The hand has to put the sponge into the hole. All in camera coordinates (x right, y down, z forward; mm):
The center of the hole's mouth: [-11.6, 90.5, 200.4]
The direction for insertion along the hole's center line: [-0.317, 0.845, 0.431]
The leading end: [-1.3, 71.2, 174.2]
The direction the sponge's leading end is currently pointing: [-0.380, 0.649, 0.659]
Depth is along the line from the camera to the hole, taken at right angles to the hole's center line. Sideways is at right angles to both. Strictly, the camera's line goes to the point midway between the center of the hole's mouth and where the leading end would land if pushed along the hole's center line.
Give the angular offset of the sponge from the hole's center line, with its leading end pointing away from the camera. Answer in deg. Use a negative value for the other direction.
15

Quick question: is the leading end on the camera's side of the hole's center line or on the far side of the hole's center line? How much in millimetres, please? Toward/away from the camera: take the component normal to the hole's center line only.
13.6 mm to the camera's side

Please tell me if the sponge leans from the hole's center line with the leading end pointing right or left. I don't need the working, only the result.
left
